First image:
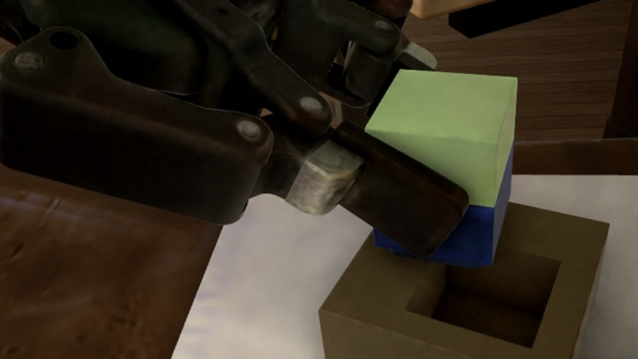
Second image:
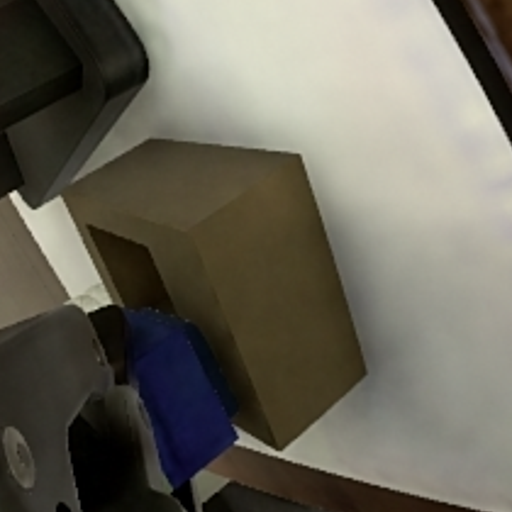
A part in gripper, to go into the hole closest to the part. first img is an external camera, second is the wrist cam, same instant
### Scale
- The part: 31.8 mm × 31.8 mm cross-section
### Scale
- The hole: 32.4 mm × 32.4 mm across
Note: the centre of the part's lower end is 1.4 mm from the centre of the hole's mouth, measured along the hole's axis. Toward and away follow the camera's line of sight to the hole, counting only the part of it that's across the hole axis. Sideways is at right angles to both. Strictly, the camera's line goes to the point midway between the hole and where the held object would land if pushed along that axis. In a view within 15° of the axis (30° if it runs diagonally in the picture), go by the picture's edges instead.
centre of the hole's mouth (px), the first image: [484, 285]
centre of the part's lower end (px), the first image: [444, 232]
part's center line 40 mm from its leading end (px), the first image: [443, 111]
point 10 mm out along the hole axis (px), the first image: [486, 257]
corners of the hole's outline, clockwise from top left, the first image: [446, 233], [561, 261], [531, 348], [404, 310]
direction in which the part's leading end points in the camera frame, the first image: [0.11, 0.81, 0.58]
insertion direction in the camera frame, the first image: [0.10, 0.80, 0.59]
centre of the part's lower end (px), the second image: [191, 358]
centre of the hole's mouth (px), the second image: [138, 288]
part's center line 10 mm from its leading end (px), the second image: [158, 383]
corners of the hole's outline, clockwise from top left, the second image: [84, 222], [147, 246], [197, 359], [132, 322]
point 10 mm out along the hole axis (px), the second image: [106, 310]
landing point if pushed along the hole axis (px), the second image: [195, 355]
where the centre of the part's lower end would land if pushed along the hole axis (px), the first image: [444, 236]
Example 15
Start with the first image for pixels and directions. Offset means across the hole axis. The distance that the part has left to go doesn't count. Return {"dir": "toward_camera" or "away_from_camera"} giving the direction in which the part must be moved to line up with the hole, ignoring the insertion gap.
{"dir": "toward_camera"}
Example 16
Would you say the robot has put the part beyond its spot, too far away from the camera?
Yes
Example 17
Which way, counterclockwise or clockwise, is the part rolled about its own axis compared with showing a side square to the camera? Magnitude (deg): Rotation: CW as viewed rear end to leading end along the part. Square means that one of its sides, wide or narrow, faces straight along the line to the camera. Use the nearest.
clockwise, 13°
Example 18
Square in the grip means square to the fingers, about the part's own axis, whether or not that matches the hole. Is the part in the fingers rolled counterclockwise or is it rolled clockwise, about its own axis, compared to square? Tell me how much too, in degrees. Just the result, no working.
counterclockwise, 6°
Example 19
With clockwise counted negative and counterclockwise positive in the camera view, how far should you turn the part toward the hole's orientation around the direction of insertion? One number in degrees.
-7°
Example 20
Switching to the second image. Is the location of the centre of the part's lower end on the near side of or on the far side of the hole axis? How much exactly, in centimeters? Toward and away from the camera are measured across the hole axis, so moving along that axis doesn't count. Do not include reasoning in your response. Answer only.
near side, 0.61 cm
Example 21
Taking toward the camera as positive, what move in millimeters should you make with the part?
-6.1 mm
